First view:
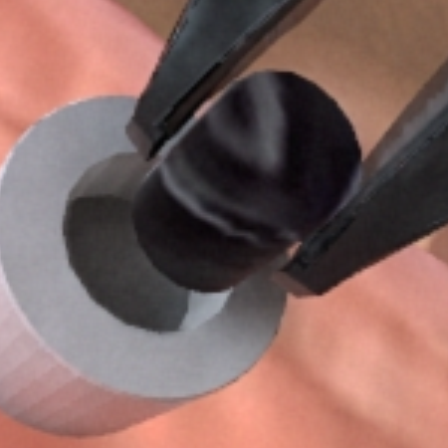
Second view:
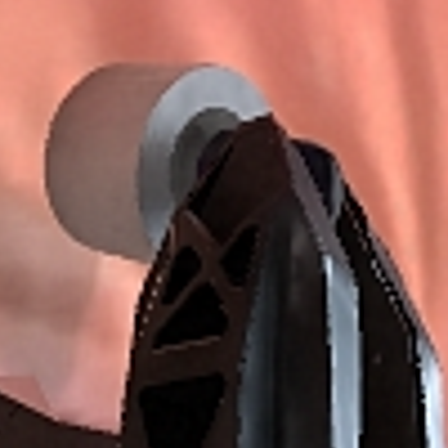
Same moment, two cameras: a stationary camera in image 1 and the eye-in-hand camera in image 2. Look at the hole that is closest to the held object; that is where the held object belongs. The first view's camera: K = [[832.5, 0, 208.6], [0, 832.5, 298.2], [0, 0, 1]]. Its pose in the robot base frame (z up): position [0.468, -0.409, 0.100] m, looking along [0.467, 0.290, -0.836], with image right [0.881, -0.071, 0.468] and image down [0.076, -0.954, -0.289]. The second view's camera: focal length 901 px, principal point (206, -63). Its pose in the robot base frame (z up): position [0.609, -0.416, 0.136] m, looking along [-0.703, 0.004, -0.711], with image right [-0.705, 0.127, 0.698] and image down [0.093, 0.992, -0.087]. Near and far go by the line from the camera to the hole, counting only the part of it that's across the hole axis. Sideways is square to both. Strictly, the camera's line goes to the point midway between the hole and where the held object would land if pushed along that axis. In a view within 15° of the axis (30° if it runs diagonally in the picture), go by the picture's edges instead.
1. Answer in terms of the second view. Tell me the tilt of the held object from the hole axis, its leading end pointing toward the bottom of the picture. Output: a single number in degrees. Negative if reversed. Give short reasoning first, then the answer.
Leading end at (227, 173)
20 mm back along its center line: (324, 195)
If it were straight, that would be at (325, 187)
The difference has a component of 8.0 px toward the bottom of the picture
At about 7.03 px/mm, that's 8.0 / 7.03 = 1.1 mm
Its rear end leans asin(1.1 / 20) = 3° that way, so its leading end points toward the top of the picture
Answer: -3

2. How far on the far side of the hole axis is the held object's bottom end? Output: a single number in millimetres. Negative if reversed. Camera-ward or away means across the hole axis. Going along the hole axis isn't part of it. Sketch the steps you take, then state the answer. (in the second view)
The second view: leading end at (227, 173), hole at (214, 168)
The first view: leading end at (197, 226), hole at (155, 239)
Let g be the gap along the axis, d the offset away from the second view's camera, and s the offset downward in the second view
s ≈ 0.5 mm
In the second view it looks 2.3 mm out along the axis: 0.71 g + 0.7 d = 2.3
In the first view it looks 4.2 mm out along the axis: 0.54 g - 0.39 d + 0.75 s = 4.2
Solving: g = 5.5 mm, d = -2.3 mm
Answer: -2.3
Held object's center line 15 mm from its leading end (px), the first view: (277, 157)
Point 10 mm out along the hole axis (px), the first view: (197, 204)
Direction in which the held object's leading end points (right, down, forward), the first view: [-0.48, 0.34, 0.81]
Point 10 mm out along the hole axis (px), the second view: (257, 174)
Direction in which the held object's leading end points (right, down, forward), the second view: [-0.69, 0.03, 0.72]
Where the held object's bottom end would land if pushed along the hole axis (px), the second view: (204, 170)
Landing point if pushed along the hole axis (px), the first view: (174, 245)
